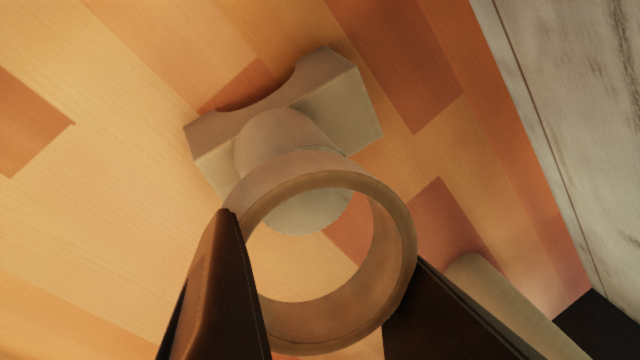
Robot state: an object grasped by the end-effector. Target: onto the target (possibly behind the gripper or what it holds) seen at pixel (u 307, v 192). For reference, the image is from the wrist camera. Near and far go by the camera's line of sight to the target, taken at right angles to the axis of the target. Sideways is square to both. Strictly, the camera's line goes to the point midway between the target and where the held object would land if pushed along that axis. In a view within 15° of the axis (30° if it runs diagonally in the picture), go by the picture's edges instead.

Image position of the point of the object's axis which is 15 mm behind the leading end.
(324, 269)
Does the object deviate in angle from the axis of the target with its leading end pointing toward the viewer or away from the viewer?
Away
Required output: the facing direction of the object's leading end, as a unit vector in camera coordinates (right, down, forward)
[-0.29, -0.30, 0.91]
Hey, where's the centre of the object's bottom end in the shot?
(304, 236)
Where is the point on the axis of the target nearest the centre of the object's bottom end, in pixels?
(340, 240)
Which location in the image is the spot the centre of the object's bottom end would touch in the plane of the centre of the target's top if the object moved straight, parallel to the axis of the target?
(276, 188)
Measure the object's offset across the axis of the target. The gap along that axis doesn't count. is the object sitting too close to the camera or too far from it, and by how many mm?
too close to the camera, 6.9 mm
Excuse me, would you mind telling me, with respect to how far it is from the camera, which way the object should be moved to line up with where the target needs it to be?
Farther from the camera
